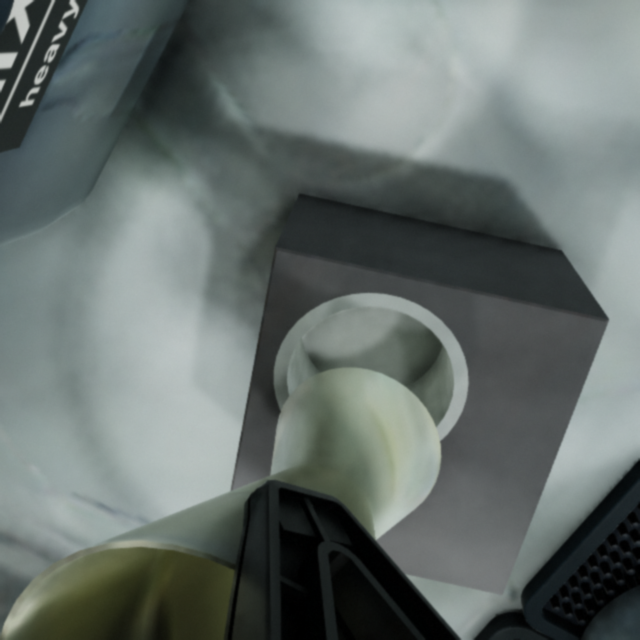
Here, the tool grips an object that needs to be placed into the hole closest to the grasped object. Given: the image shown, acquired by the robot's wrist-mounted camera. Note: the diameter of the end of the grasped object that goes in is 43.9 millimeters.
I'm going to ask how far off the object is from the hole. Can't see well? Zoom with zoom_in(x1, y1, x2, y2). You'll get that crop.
zoom_in(200, 200, 520, 520)
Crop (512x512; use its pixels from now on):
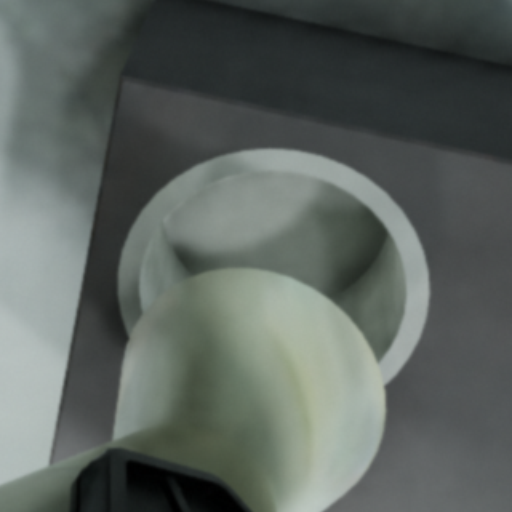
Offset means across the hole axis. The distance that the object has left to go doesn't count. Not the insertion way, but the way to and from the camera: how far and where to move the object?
5.6 mm closer to the camera
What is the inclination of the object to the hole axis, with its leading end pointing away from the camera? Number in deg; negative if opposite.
7
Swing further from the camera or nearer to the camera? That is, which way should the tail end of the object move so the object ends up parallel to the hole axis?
Further
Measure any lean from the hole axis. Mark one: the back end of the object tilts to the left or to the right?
left
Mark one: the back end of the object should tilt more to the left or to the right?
right
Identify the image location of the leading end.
(249, 396)
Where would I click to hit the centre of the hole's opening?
(271, 293)
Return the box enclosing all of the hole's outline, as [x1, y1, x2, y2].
[140, 171, 406, 406]
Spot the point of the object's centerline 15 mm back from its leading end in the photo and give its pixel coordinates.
(226, 437)
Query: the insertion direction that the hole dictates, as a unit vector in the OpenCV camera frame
[0.08, -0.39, 0.92]
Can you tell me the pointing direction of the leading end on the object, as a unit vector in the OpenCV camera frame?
[0.28, -0.26, 0.93]
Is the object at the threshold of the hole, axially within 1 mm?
No
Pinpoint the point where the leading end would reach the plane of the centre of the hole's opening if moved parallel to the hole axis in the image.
(255, 320)
